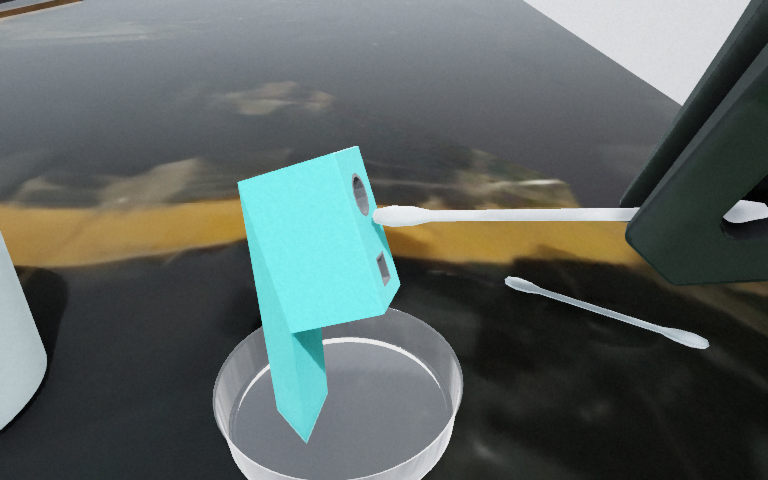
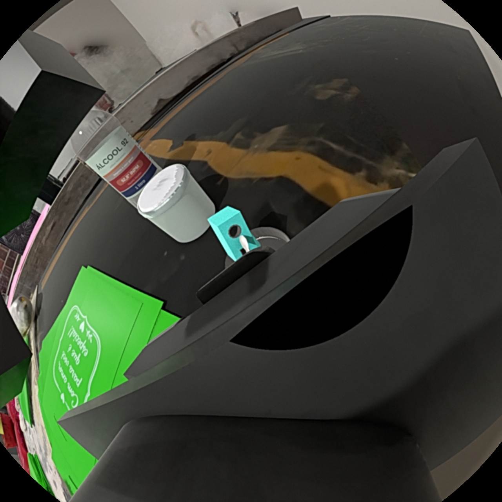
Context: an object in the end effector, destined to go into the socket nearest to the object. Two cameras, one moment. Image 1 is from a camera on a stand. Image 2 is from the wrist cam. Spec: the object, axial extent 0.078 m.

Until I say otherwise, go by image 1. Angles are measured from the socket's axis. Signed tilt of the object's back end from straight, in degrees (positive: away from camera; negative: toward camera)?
-15°
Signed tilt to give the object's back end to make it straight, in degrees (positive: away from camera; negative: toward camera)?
+15°
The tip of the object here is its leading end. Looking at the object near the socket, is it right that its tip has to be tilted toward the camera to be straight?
Yes
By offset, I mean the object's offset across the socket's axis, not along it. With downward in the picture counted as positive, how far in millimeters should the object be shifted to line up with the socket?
-5.7 mm
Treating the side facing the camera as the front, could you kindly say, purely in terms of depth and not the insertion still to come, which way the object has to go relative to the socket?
Toward the front
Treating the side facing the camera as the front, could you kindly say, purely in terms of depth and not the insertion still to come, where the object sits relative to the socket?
Behind it
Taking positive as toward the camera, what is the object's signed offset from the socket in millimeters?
-3.0 mm
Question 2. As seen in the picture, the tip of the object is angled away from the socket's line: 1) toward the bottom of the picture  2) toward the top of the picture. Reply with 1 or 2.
2
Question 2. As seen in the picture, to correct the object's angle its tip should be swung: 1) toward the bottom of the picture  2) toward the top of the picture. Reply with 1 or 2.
1
